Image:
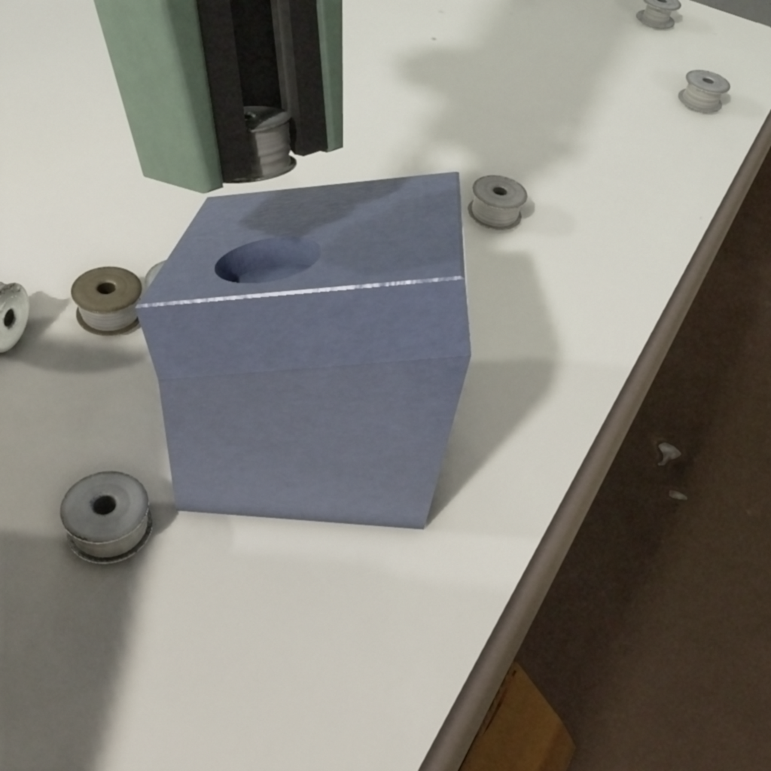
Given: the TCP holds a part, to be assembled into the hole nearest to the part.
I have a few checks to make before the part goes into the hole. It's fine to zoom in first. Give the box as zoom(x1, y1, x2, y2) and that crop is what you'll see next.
zoom(130, 80, 370, 320)
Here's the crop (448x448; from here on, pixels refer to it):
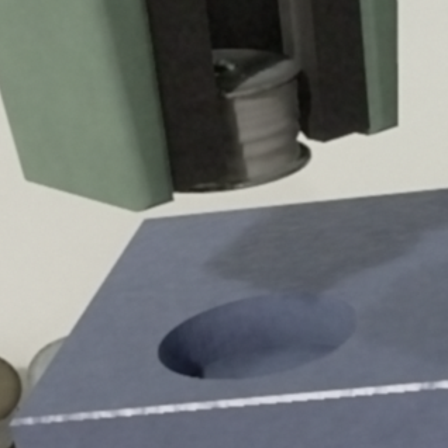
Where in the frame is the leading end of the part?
(219, 170)
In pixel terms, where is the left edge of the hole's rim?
(157, 353)
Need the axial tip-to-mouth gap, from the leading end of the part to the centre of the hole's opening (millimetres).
20 mm
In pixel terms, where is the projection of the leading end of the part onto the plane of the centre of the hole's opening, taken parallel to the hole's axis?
(254, 329)
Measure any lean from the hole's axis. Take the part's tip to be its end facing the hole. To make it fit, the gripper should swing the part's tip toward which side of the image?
Right
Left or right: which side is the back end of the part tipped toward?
Right
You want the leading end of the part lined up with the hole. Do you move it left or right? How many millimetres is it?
0 mm
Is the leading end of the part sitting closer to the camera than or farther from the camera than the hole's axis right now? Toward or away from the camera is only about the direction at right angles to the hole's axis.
farther
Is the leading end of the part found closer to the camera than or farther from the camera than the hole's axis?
farther
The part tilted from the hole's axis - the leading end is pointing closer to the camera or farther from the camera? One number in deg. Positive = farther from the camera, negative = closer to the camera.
-1
